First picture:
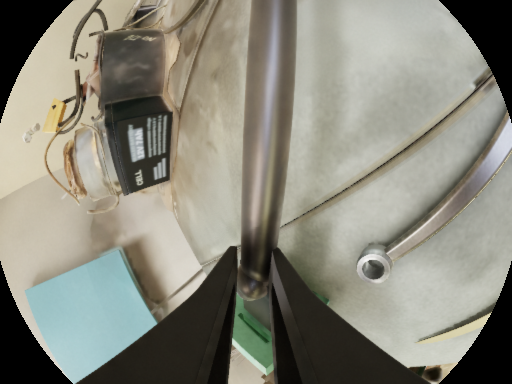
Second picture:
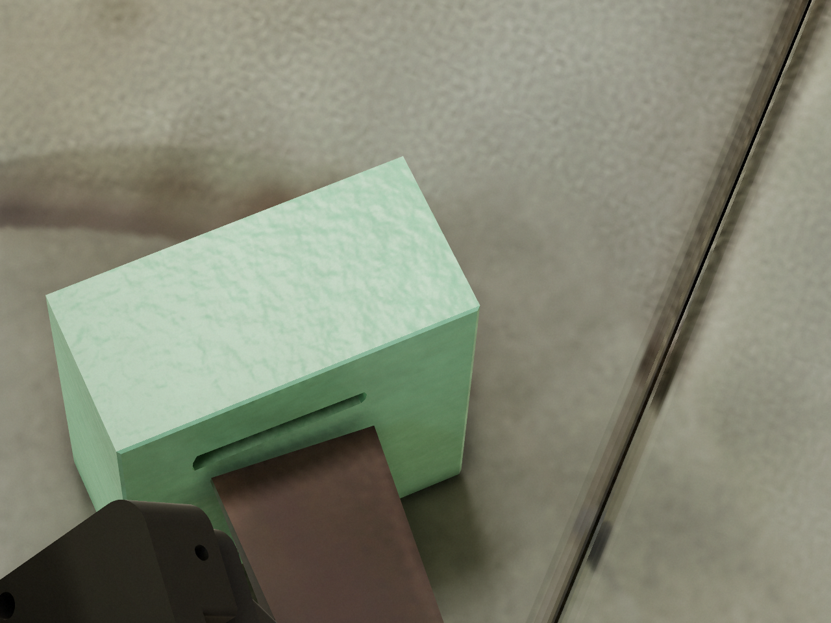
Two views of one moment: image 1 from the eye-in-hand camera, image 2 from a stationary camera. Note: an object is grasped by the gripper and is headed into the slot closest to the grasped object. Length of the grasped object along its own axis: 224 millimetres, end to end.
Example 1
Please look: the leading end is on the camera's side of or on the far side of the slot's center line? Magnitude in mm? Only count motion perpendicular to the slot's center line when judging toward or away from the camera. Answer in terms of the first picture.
far side, 4.6 mm
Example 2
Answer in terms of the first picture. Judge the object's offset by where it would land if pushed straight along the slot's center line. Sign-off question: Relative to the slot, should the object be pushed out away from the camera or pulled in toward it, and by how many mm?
In toward the camera, 4.6 mm
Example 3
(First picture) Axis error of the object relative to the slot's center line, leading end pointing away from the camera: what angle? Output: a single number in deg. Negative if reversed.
1
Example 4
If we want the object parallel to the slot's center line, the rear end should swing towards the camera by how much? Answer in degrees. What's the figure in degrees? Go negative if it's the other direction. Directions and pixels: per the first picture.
-1
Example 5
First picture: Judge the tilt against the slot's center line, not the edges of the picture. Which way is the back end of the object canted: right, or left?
It's canted right.
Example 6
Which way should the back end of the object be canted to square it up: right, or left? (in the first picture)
It should be canted left.
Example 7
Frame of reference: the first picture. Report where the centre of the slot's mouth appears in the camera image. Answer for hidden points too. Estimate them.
(253, 327)
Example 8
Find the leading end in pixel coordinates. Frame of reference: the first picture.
(258, 320)
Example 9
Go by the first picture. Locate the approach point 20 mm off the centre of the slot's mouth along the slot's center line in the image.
(250, 315)
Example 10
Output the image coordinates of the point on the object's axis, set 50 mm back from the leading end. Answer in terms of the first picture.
(261, 281)
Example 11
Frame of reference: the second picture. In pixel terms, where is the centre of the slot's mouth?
(280, 429)
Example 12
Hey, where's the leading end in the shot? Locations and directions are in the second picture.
(292, 452)
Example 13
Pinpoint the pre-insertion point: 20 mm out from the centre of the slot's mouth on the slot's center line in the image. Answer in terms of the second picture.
(326, 526)
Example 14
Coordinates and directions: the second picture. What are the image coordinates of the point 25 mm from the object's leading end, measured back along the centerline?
(340, 580)
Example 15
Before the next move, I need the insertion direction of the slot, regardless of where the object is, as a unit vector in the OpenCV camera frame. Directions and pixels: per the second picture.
[-0.42, -0.83, 0.38]
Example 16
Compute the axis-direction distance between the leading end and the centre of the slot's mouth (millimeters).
2.5 mm
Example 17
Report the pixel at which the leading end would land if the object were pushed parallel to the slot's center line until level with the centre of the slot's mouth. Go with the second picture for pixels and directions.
(286, 440)
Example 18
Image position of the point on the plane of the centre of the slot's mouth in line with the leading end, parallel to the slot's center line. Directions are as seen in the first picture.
(258, 321)
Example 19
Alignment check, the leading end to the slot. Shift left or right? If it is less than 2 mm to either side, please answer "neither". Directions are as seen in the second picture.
neither
